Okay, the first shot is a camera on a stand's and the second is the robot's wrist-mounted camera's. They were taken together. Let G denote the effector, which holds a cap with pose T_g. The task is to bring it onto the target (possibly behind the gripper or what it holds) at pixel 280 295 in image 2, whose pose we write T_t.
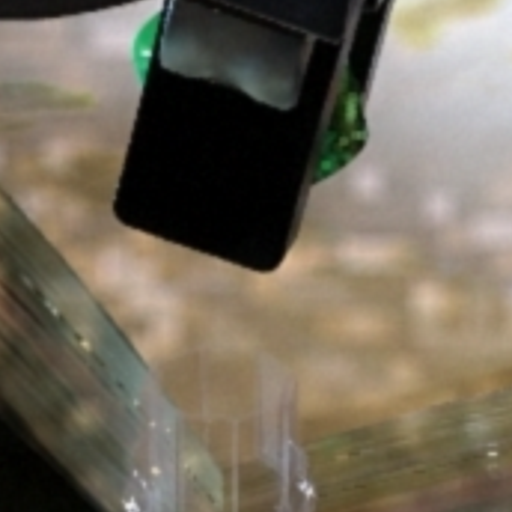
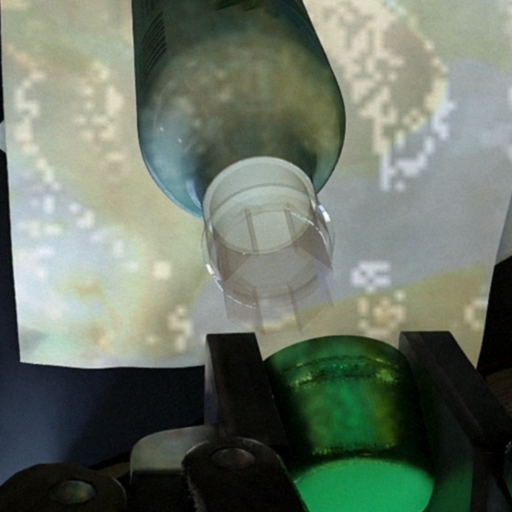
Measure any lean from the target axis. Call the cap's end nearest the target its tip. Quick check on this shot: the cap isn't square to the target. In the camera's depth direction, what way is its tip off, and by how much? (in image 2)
Toward the camera, 16°

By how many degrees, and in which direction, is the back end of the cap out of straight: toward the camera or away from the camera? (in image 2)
16°, away from the camera

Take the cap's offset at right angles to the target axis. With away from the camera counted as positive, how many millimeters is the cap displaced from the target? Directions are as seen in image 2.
-6.7 mm

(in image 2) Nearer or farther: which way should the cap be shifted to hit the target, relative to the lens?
Farther

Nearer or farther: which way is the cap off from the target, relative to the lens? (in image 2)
Nearer

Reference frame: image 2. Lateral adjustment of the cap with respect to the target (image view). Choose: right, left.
Left

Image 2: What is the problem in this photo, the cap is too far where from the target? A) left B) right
B

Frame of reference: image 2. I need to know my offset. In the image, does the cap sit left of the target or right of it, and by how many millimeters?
Right of it, 4.0 mm
